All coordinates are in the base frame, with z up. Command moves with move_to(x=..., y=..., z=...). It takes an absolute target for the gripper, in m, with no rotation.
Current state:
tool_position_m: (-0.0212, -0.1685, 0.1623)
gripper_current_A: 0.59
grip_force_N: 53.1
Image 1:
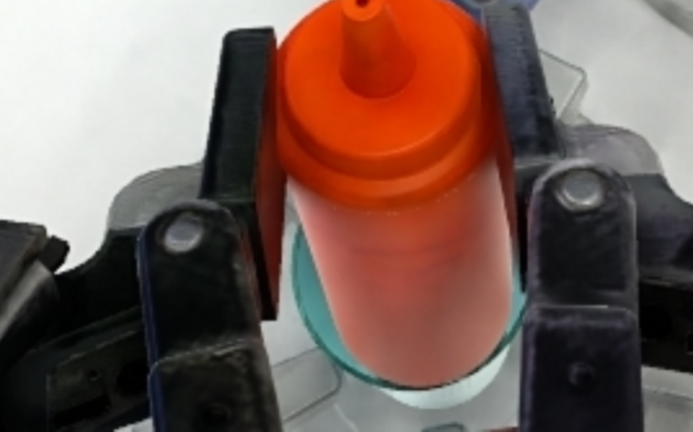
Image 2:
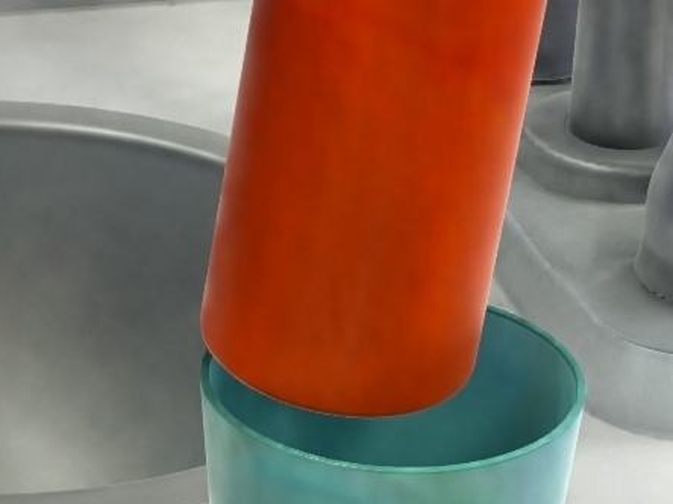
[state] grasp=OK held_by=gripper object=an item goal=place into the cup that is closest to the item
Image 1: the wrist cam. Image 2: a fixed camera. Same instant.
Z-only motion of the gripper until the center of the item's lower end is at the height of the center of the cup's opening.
move_to(x=-0.0212, y=-0.1685, z=0.1595)
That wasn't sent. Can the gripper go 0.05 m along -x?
move_to(x=-0.0712, y=-0.1685, z=0.1623)
